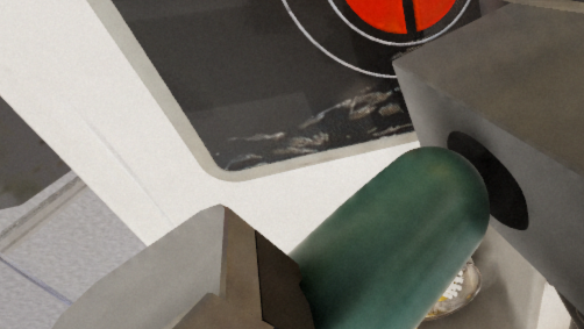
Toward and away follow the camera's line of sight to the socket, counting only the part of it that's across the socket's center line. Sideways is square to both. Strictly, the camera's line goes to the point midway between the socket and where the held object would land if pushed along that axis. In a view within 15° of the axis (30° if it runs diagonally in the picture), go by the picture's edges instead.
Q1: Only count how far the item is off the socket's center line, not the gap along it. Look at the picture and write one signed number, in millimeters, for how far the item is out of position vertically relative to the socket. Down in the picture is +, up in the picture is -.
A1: -4.7 mm

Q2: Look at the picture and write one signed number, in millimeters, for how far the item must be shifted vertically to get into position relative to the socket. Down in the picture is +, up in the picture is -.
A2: +4.7 mm

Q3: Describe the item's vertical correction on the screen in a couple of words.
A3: Move it down

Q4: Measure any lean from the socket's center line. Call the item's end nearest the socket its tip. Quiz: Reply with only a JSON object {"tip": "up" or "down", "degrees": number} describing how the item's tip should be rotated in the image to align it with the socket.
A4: {"tip": "down", "degrees": 8}
